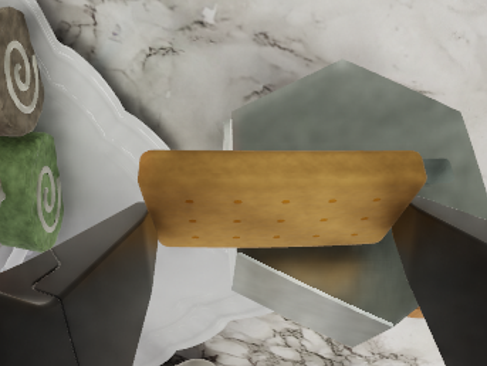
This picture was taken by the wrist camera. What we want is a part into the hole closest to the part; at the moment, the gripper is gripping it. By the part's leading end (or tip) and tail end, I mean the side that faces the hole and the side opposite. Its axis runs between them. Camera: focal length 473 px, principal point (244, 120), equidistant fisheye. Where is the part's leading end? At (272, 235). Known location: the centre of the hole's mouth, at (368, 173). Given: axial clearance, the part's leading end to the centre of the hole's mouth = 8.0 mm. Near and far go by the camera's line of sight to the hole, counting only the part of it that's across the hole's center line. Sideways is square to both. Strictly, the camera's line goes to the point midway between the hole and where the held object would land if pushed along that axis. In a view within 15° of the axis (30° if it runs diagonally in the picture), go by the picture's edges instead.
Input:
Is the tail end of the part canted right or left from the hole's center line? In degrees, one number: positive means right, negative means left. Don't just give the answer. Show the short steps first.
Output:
Leading end at (272, 235)
30 mm back along its center line: (289, 180)
If it were straight, that would be at (289, 182)
The difference has a component of 0.8 px left
At about 4.93 px/mm, that's 0.8 / 4.93 = 0.2 mm
Its tail end leans asin(0.2 / 30) = 0° that way
Final answer: 0
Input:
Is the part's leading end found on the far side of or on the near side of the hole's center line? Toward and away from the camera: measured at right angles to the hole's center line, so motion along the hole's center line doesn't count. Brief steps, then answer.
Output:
Leading end at (272, 235), hole at (368, 173)
Gap along the axis ≈ 8.0 mm
Pushed straight in, it lands at (269, 245)
Its miss has a component of 108.7 px to the near side
Scale that way ≈ 3.1 px/mm
Offset = 108.7 / 3.1 = 35.1 mm
Final answer: near side
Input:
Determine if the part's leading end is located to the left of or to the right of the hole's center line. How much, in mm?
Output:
16.3 mm left
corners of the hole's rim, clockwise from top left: (270, 162), (448, 157), (456, 182), (273, 189)
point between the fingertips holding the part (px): (273, 222)
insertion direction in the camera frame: [-0.06, 0.57, 0.82]
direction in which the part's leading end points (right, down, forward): [-0.06, 0.58, 0.81]
